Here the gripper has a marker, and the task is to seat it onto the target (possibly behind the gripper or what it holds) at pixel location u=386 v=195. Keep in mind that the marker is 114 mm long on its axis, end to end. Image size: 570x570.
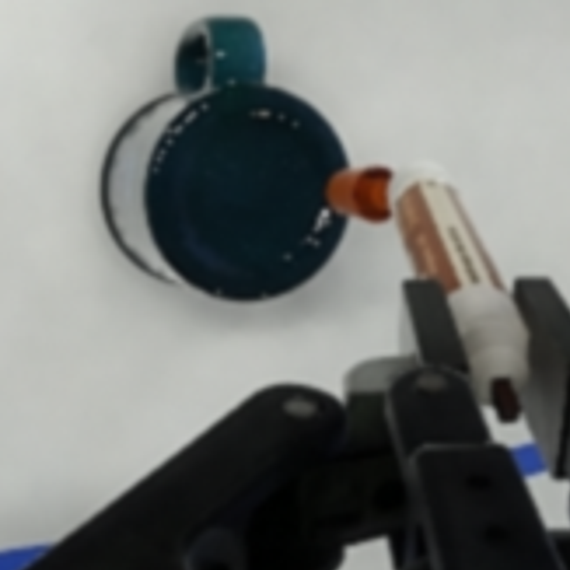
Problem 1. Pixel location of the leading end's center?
(420, 191)

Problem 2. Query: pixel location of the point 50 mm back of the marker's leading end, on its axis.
(449, 262)

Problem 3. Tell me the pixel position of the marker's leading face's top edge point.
(423, 159)

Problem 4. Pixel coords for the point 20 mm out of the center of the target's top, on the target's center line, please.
(419, 197)

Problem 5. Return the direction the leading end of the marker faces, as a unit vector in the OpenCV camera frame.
[-0.02, -0.37, 0.93]

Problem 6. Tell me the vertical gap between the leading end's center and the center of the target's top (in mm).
33.9 mm

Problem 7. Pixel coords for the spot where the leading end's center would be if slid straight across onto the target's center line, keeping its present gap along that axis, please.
(444, 199)

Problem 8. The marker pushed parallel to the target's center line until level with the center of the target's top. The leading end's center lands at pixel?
(363, 188)

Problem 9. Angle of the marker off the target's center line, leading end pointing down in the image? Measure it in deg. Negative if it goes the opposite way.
-17.8

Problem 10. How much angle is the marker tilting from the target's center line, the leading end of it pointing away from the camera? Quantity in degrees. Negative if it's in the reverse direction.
21.4

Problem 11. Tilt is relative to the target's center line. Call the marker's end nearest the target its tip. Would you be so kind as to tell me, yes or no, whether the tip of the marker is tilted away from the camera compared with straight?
Yes

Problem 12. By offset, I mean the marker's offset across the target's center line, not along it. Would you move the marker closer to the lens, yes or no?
No

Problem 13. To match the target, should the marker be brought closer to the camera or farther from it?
Farther
